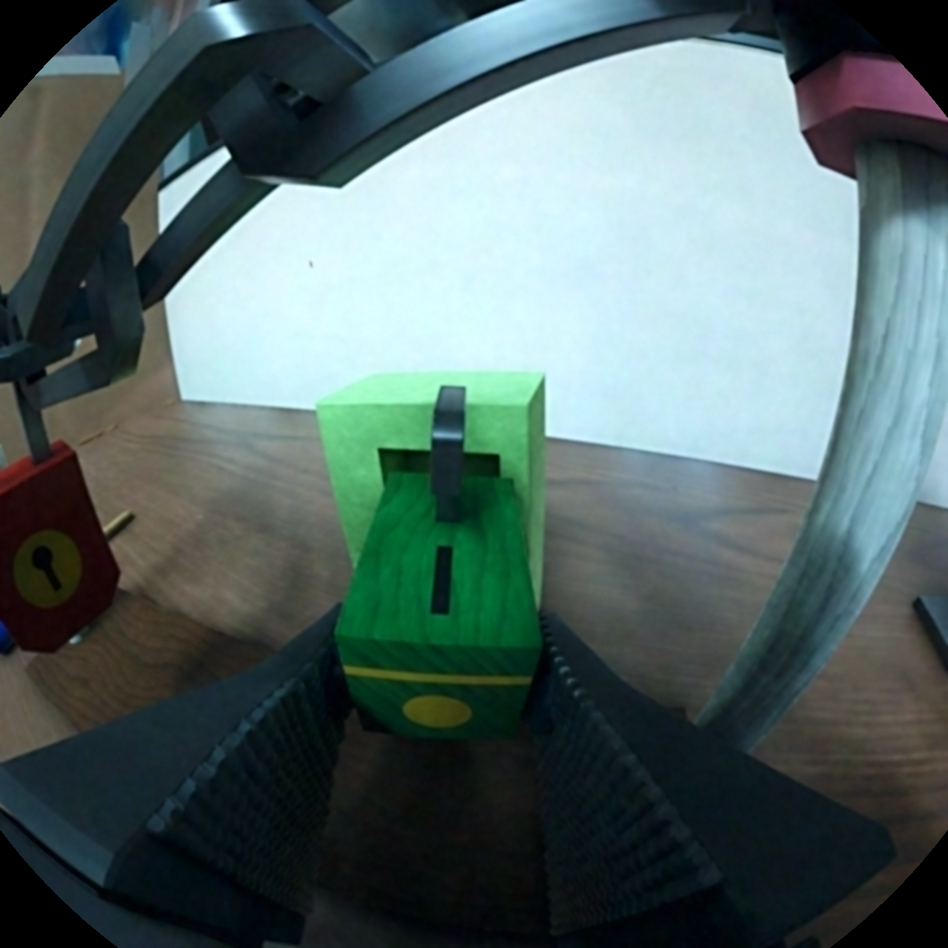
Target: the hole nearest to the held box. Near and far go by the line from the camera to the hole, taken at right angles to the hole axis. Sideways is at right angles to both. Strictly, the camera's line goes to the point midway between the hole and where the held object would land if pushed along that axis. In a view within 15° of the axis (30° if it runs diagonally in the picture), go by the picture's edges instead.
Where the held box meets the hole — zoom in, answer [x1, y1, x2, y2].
[230, 350, 640, 760]
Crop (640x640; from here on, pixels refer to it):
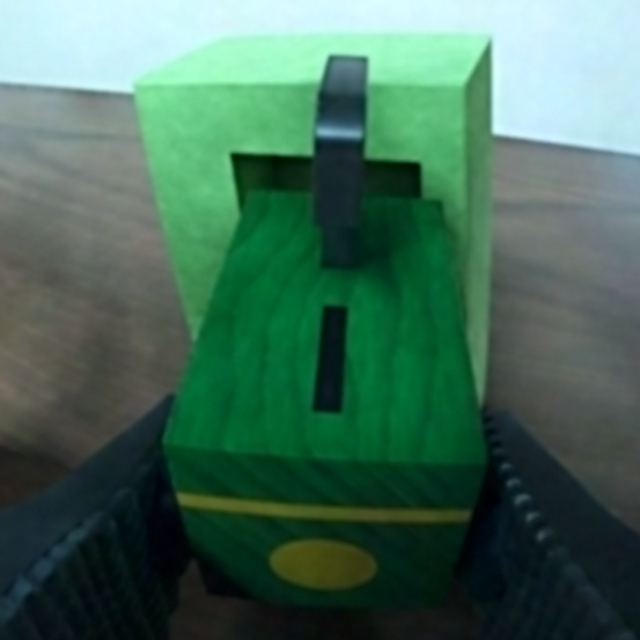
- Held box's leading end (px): [342, 278]
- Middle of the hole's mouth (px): [329, 250]
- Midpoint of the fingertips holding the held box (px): [332, 444]
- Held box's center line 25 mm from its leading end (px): [334, 376]
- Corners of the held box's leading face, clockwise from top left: [249, 188], [442, 199], [422, 353], [257, 344]
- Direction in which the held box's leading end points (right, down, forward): [-0.01, -0.46, 0.89]
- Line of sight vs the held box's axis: 35 degrees
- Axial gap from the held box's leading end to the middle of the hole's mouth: 7.2 mm
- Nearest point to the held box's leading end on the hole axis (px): [316, 270]
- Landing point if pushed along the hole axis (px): [354, 257]
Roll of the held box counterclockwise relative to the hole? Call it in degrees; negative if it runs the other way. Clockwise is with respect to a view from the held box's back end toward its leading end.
-7
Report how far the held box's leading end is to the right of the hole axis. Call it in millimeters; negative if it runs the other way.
4.7
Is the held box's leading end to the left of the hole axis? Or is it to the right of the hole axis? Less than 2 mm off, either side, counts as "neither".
Right
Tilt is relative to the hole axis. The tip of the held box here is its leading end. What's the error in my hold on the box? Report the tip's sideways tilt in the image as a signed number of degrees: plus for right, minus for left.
-15°
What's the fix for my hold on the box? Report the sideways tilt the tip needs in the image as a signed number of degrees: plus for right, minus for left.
15°
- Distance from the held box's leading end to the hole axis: 5.0 mm
